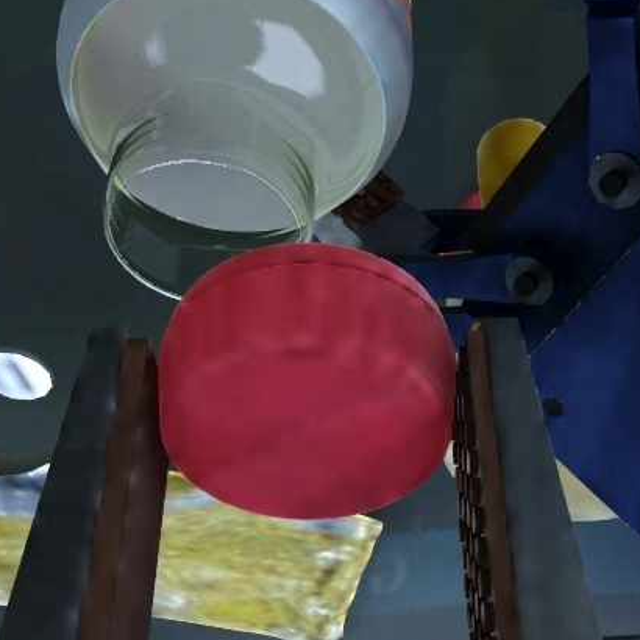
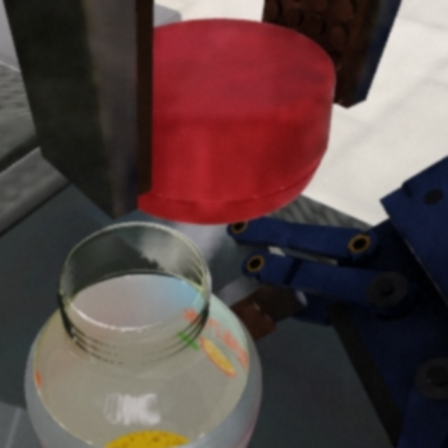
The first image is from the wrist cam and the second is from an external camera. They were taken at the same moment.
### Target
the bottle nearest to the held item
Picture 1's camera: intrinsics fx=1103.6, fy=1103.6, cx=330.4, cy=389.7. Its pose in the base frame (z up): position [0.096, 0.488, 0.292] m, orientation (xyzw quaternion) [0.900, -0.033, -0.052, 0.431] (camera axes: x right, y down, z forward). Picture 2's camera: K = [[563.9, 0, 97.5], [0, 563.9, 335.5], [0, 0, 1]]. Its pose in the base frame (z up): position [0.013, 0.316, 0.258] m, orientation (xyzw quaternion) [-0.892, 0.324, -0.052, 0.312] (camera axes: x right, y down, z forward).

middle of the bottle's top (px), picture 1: (204, 236)
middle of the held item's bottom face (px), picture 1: (308, 339)
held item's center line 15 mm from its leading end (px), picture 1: (306, 424)
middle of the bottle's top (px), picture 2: (131, 273)
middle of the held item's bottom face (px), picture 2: (204, 163)
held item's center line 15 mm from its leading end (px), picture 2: (211, 80)
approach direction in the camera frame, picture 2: [0.11, 0.59, 0.80]
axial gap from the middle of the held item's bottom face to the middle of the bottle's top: 18.5 mm
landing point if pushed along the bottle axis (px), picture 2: (200, 238)
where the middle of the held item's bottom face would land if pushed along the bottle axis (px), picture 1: (318, 245)
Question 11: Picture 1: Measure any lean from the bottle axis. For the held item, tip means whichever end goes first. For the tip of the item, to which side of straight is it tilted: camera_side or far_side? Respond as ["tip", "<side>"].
["tip", "far_side"]
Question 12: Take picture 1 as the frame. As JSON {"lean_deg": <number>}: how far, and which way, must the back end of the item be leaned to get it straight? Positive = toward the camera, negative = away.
{"lean_deg": -3}
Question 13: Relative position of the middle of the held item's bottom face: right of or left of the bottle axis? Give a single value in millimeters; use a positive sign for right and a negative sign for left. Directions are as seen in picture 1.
16.7
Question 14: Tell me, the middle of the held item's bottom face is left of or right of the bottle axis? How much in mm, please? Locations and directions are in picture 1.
right, 16.7 mm
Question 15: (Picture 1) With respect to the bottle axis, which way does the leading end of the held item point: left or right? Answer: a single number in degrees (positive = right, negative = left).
-3
